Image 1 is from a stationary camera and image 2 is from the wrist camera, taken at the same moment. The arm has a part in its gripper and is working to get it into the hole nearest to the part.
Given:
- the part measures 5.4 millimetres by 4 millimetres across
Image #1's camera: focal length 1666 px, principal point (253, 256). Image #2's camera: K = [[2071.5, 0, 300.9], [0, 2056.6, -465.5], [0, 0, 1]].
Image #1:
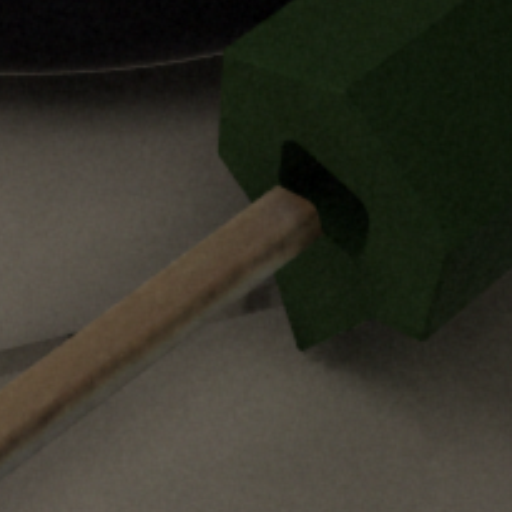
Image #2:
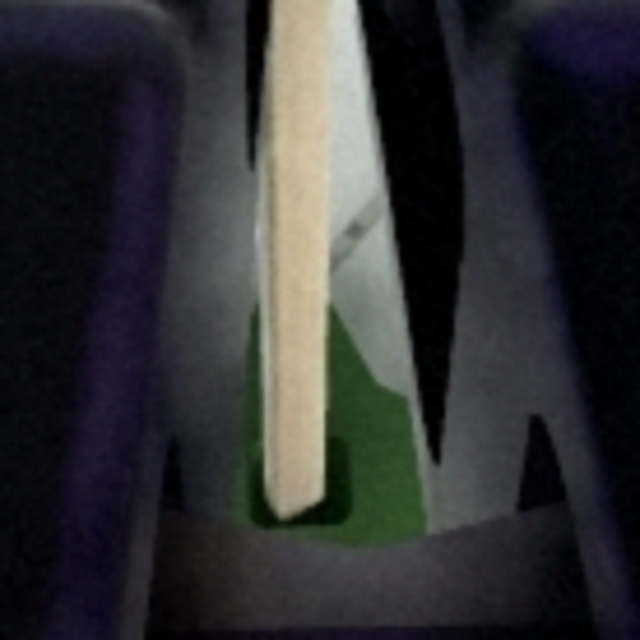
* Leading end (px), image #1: (298, 211)
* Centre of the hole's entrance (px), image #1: (322, 199)
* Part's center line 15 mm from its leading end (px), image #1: (166, 310)
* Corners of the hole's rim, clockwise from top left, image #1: (283, 130), (372, 210), (360, 266), (277, 189)
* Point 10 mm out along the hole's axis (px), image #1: (239, 264)
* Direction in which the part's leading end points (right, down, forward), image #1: [0.73, -0.55, 0.41]
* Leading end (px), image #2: (294, 492)
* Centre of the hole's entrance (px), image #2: (299, 481)
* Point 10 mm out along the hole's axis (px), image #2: (299, 433)
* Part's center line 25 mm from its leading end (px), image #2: (294, 373)
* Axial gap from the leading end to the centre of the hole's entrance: 3.9 mm
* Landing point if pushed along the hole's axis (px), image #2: (294, 510)
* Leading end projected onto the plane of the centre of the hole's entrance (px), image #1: (331, 185)
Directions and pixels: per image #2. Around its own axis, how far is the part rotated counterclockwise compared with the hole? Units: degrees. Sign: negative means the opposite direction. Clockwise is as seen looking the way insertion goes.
+26
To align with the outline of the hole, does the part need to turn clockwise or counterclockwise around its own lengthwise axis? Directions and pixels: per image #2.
Clockwise
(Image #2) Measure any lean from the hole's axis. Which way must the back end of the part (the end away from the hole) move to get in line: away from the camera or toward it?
Away from the camera
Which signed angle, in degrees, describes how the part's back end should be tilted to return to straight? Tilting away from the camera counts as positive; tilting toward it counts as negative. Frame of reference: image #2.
+2°
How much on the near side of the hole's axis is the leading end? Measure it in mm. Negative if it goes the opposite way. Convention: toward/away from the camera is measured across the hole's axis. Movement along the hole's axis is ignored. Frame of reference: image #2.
+3.0
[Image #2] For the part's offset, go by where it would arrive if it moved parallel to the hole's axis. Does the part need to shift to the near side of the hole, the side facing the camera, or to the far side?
far
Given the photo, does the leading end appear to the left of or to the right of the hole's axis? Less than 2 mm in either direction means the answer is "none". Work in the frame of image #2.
none
